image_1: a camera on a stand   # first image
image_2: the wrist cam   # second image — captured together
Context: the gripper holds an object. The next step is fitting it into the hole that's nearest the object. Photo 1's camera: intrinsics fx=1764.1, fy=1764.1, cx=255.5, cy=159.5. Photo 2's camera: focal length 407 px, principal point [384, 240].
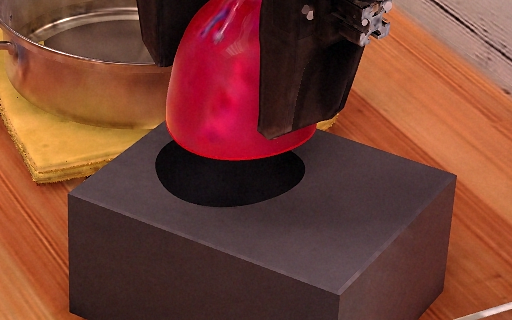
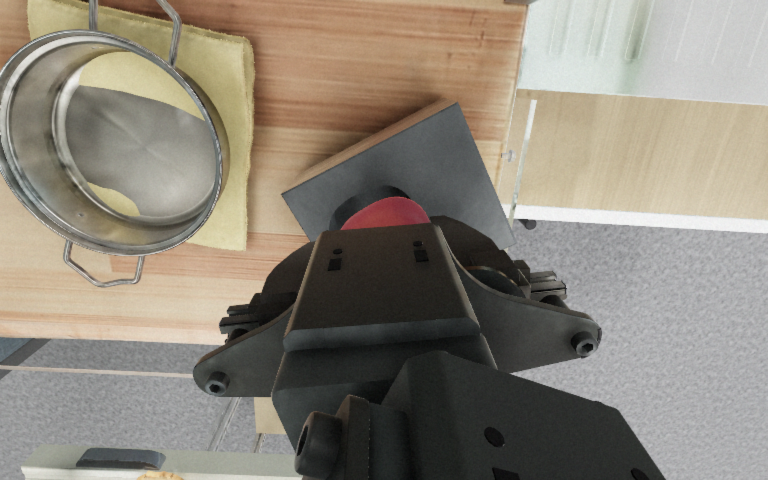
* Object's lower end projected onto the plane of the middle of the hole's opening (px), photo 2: [387, 229]
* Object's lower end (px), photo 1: [240, 122]
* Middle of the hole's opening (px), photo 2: [376, 230]
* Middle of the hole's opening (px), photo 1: [228, 167]
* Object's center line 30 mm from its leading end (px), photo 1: [244, 28]
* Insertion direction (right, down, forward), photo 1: [-0.04, 0.85, 0.52]
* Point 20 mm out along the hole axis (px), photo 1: [231, 107]
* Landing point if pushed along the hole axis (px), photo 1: [238, 175]
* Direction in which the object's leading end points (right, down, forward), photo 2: [-0.01, -0.37, 0.93]
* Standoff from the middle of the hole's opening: 17.6 mm

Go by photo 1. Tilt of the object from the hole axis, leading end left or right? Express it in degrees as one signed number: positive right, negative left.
0
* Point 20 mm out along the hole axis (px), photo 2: [376, 246]

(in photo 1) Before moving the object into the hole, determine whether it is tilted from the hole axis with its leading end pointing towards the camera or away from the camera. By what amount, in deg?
0°

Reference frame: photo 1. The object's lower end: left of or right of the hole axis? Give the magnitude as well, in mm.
Right, 2.8 mm
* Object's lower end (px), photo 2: [387, 243]

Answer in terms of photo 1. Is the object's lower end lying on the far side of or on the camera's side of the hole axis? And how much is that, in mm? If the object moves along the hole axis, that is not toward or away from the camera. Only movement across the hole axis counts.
Camera's side, 4.1 mm

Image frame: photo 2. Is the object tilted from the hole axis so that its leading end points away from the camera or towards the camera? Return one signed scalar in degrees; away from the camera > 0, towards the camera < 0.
0
